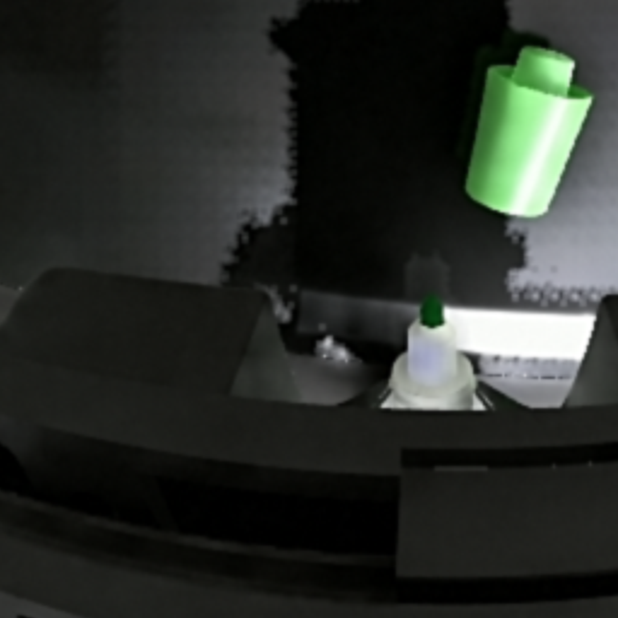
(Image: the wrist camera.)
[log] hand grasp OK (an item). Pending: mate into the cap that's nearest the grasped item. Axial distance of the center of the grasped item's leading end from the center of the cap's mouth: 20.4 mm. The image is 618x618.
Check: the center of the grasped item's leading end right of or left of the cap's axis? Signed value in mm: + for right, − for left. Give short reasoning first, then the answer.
Leading end at (431, 296), cap at (506, 197)
Gap along the axis ≈ 20.4 mm
Pushed straight in, it lands at (460, 199)
Its miss has a component of 43.0 px left
Scale that way ≈ 5.57 px/mm
Offset = 43.0 / 5.57 = 7.7 mm
Answer: -7.7
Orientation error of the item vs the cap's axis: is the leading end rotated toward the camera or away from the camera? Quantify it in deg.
toward, 10 deg
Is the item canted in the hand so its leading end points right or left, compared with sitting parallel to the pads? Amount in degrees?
left, 1 deg
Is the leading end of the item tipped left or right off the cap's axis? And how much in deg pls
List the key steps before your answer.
Leading end at (431, 296)
20 mm back along its center line: (432, 373)
If it were straight, that would be at (406, 378)
The difference has a component of 23.0 px right
At about 5.12 px/mm, that's 23.0 / 5.12 = 4.5 mm
Its tail end leans asin(4.5 / 20) = 13° that way, so its leading end points left
Answer: left, 13 deg
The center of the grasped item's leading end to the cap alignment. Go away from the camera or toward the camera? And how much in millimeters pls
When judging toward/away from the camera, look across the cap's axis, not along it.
away, 7.5 mm
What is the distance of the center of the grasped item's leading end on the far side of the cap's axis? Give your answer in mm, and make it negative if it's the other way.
-7.5
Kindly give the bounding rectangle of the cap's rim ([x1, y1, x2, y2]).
[468, 181, 543, 214]
